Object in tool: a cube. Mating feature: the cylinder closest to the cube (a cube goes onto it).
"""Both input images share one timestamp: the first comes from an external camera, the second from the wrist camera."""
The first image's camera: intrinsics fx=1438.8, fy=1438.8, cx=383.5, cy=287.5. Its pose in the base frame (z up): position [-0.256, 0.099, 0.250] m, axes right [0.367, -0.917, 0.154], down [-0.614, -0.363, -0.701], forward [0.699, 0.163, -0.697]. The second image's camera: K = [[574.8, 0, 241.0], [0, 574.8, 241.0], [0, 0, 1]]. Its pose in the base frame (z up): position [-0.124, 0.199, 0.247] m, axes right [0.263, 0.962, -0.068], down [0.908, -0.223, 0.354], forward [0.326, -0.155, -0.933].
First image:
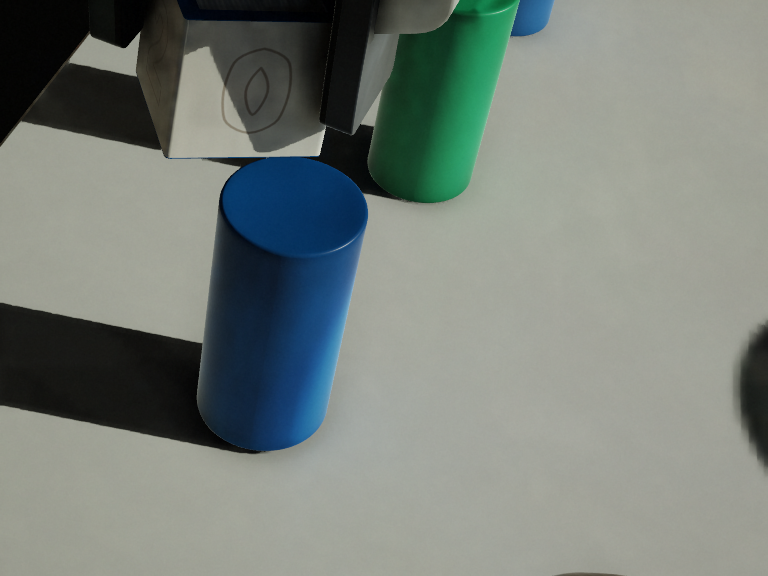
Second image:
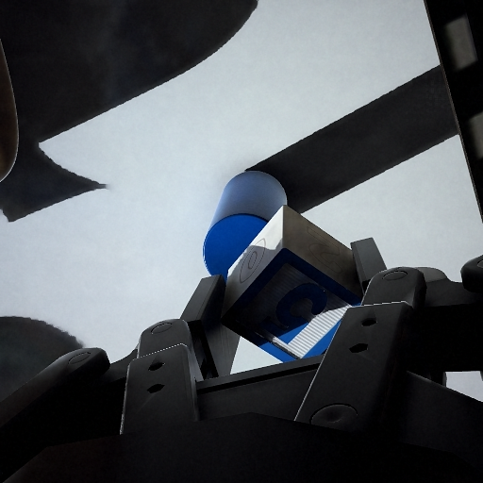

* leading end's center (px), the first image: (226, 112)
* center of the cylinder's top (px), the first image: (294, 203)
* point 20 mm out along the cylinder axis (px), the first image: (306, 124)
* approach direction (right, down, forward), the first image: [-0.15, 0.70, 0.70]
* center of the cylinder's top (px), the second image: (244, 254)
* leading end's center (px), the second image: (292, 262)
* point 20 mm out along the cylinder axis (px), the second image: (240, 278)
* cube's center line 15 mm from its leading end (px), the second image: (292, 286)
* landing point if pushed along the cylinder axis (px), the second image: (291, 245)
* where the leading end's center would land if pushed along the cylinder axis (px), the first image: (220, 171)

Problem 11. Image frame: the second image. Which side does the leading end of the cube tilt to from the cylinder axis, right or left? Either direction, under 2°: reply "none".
none

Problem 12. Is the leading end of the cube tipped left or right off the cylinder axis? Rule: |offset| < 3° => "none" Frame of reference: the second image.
none

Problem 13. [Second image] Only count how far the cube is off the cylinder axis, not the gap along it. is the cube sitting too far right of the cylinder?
yes

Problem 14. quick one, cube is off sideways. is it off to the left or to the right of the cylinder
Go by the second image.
to the right

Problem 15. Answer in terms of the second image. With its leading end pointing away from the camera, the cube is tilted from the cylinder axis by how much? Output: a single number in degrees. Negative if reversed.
-5

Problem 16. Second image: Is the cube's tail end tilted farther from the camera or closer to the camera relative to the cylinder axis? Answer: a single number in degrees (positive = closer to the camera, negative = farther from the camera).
-5

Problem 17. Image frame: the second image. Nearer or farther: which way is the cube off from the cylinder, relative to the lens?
Nearer

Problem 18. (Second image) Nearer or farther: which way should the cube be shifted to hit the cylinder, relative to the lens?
Farther

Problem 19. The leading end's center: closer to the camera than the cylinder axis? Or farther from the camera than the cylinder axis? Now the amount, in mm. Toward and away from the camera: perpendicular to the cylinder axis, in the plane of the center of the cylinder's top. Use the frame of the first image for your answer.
6.5 mm farther
